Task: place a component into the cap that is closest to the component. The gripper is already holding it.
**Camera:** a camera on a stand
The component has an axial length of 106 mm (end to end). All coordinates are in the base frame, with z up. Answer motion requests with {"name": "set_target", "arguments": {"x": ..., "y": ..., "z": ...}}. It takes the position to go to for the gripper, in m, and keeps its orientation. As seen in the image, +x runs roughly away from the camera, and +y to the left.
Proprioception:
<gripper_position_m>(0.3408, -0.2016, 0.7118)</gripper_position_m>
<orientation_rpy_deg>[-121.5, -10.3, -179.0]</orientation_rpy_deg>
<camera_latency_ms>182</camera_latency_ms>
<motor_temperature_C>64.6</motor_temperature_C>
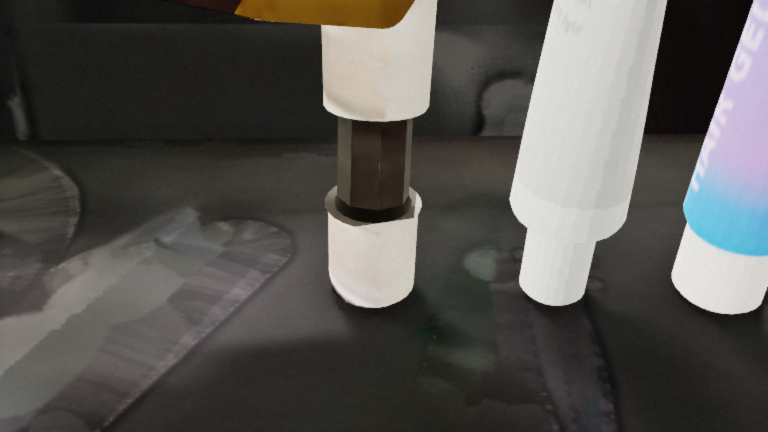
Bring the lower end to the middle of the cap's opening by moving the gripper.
{"name": "set_target", "arguments": {"x": 0.3408, "y": -0.2016, "z": 0.7099}}
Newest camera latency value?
182 ms
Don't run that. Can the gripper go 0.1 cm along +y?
{"name": "set_target", "arguments": {"x": 0.3408, "y": -0.2006, "z": 0.7118}}
